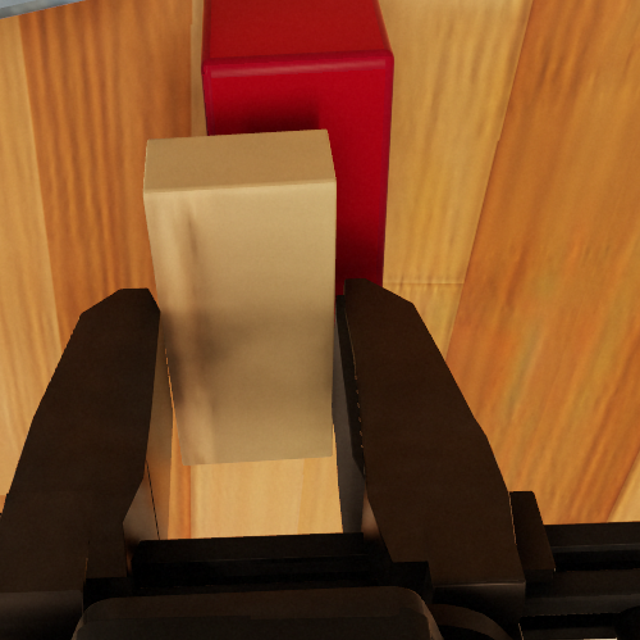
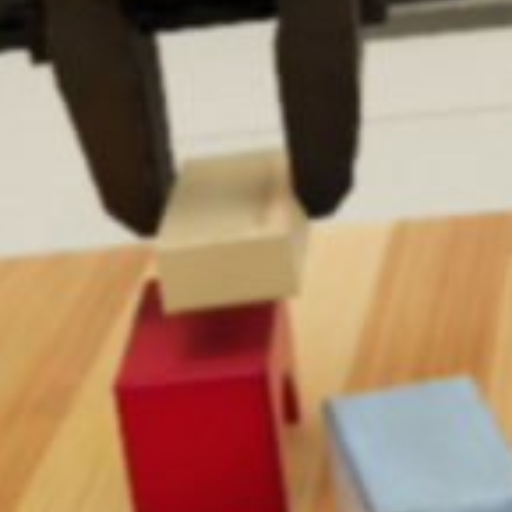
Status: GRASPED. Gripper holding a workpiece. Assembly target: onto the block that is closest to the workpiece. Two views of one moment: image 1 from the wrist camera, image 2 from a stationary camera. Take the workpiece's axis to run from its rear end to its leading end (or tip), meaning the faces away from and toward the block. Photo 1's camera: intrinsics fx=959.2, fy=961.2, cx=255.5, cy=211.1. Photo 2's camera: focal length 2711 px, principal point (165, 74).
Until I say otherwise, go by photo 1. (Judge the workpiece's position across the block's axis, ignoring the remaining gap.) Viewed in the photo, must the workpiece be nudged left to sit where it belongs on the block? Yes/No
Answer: No

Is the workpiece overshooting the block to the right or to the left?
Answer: left

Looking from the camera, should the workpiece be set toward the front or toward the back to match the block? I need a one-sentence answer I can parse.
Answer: It should be set toward the front.

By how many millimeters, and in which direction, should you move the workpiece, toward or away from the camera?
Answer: 3.9 mm toward the camera

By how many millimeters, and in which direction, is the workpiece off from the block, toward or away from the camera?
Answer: 3.9 mm away from the camera
